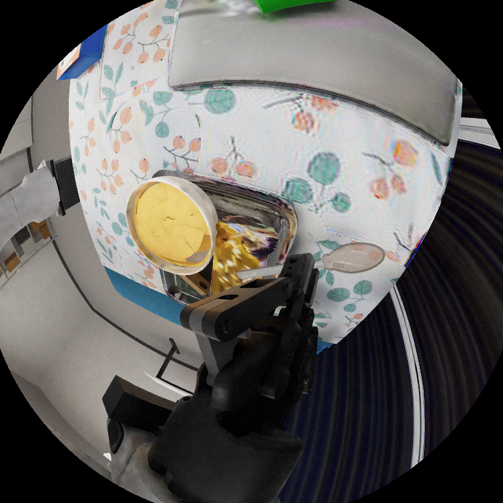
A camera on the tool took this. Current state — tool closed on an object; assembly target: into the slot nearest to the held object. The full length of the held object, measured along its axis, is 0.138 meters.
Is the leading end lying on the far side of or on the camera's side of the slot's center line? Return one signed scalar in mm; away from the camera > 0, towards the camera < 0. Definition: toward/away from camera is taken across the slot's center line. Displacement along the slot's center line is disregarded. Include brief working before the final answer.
Leading end at (238, 275), slot at (203, 285)
Gap along the axis ≈ 97.4 mm
Pushed straight in, it lands at (204, 286)
Its miss has a component of 0.2 px away from the camera
Scale that way ≈ 0.62 px/mm
Offset = 0.2 / 0.62 = 0.3 mm
Answer: 0.3
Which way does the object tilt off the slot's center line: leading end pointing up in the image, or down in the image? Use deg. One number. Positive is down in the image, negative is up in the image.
-9
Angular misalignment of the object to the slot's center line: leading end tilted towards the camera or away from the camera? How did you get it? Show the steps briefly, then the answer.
Leading end at (238, 275)
50 mm back along its center line: (282, 269)
If it were straight, that would be at (270, 264)
The difference has a component of 11.1 px away from the camera
At about 0.82 px/mm, that's 11.1 / 0.82 = 13.5 mm
Its rear end leans asin(13.5 / 50) = 16° that way, so its leading end points towards the camera
Answer: Towards
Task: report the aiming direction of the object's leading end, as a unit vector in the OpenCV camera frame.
[-0.80, 0.17, 0.57]
